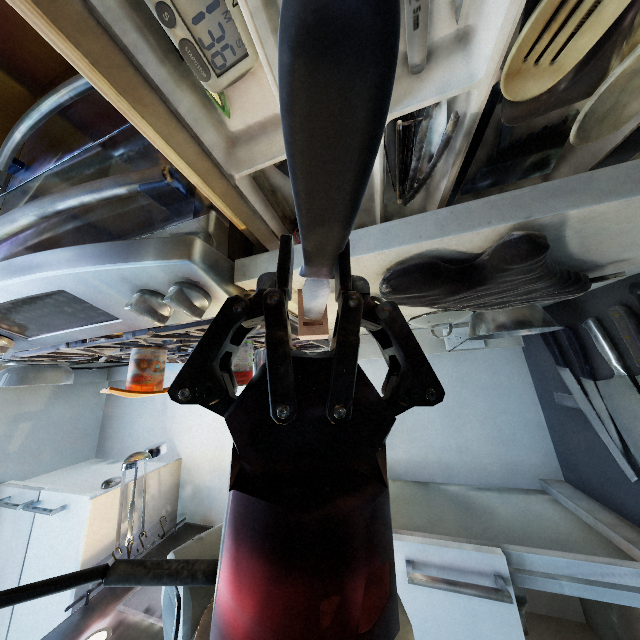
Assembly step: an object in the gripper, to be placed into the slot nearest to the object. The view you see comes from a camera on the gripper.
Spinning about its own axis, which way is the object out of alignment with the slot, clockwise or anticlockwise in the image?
It's out clockwise.

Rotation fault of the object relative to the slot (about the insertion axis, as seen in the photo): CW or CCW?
CW

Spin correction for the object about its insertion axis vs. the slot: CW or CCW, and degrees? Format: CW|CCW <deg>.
CCW 5

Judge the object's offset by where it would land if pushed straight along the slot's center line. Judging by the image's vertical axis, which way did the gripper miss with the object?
Up

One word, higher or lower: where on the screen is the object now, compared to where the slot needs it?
higher
